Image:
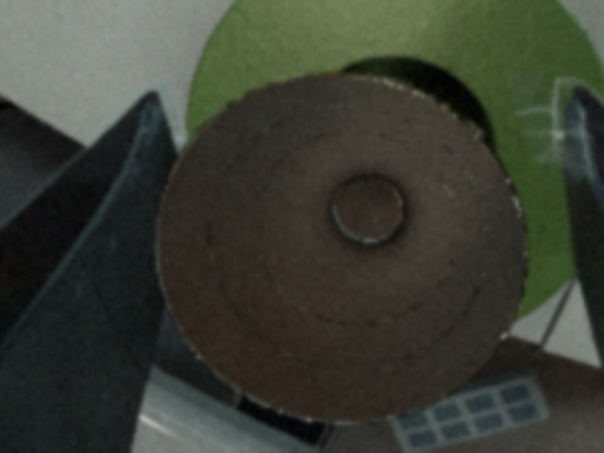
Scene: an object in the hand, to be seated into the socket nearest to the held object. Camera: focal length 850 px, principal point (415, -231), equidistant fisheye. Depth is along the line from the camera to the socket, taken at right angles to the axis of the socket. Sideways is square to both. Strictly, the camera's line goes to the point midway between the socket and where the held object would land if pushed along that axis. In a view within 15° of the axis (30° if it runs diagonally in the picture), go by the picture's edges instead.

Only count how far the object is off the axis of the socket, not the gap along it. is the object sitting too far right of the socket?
yes

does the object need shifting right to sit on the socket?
no

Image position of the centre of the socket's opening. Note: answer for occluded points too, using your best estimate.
(394, 153)

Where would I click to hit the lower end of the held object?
(392, 176)

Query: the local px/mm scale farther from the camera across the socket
3.5

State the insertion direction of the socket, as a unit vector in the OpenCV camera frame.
[0.14, 0.19, 0.97]

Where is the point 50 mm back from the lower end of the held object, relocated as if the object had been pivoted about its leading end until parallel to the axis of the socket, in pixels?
(351, 242)

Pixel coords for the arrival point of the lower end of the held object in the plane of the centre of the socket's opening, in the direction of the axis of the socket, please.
(396, 169)

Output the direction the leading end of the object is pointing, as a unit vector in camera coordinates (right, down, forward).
[0.02, 0.39, 0.92]

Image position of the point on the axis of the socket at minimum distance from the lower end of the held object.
(389, 160)

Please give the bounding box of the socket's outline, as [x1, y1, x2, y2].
[296, 56, 495, 245]

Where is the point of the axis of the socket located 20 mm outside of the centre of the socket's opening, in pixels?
(380, 173)

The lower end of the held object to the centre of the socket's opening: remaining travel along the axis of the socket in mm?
Hard to tell from this far: roughly 0 to 16 mm. A closer look would settle it.

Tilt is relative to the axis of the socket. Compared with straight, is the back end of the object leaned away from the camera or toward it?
Toward the camera

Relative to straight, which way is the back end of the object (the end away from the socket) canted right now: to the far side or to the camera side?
Camera side

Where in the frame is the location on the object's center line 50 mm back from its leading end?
(379, 194)

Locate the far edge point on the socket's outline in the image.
(344, 230)

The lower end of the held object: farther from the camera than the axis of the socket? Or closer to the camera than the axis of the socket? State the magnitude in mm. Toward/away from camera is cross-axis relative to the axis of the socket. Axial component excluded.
Farther, 3.4 mm
